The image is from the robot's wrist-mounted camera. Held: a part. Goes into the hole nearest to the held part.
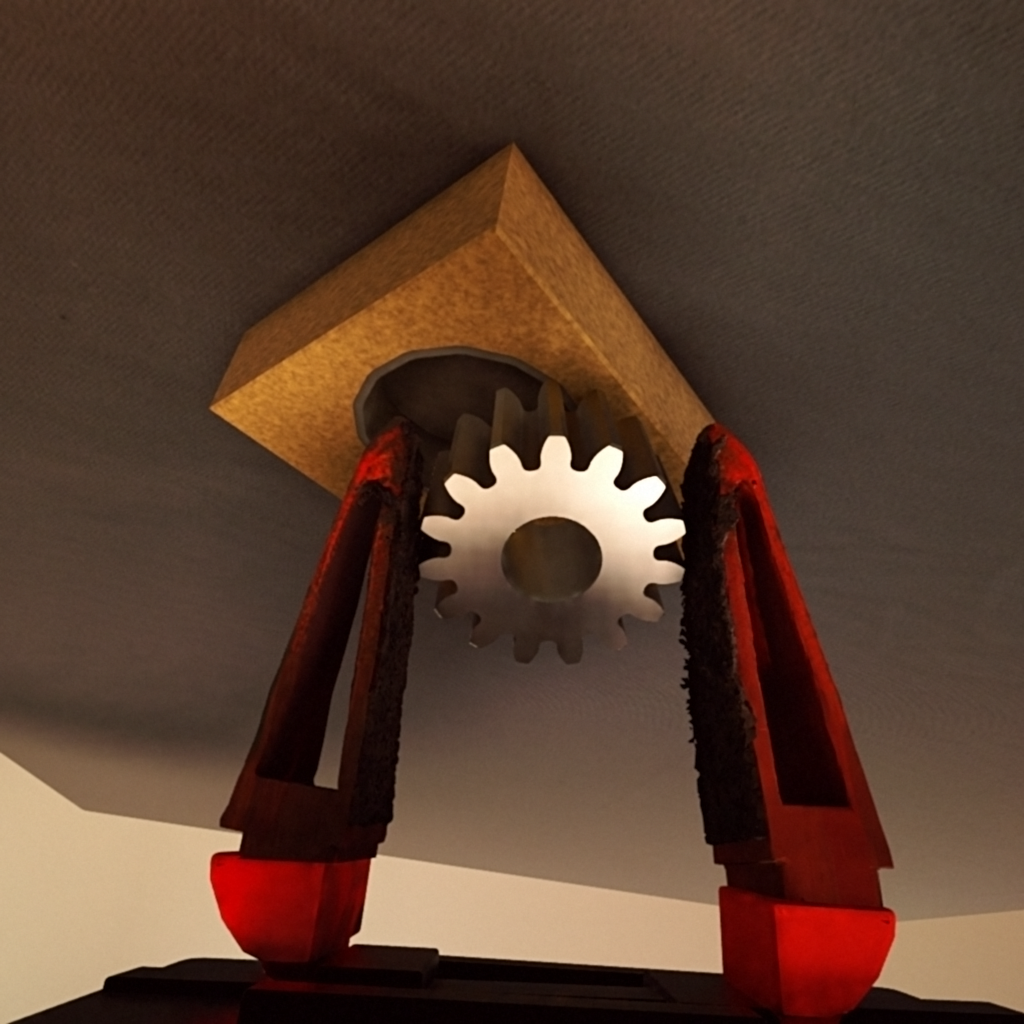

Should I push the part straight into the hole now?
No. Swing the part's back end 27 degrees away from the viewer, pivoting on its leading end. Move the part 16 mm to the left and 4 mm away from the viewer. Then push it straight in.
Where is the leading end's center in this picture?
(547, 489)
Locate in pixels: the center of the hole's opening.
(470, 435)
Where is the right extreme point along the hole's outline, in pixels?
(577, 450)
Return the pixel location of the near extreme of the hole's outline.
(475, 355)
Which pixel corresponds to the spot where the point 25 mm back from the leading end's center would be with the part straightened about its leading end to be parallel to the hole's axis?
(535, 608)
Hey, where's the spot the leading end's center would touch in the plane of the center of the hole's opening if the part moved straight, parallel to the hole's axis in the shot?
(552, 435)
